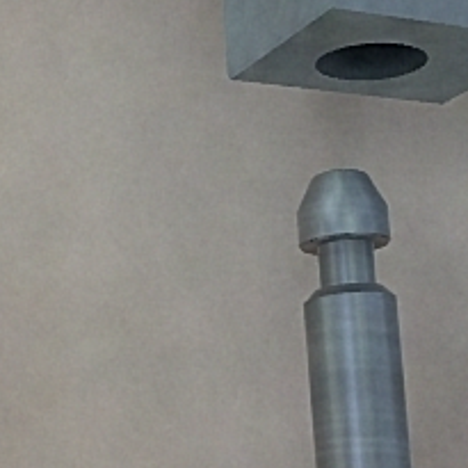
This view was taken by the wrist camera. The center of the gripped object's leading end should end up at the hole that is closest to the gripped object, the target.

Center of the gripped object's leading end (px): (339, 175)
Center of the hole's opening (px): (371, 62)
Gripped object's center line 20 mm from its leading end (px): (354, 359)
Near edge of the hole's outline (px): (371, 43)
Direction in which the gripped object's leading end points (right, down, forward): [-0.09, -0.97, 0.23]
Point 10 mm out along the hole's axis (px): (377, 148)
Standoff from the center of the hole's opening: 13.3 mm
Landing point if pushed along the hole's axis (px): (331, 58)
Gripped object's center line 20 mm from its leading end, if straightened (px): (350, 359)
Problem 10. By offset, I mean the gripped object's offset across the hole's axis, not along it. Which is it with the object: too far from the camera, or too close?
Too close to the camera, 2.1 mm.
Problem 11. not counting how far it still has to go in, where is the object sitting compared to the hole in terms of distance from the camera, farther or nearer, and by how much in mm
nearer, 2.1 mm
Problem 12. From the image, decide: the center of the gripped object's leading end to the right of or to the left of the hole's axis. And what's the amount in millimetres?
Left, 4.4 mm
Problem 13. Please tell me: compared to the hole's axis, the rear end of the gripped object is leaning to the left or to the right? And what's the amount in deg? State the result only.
Right, 1 degree
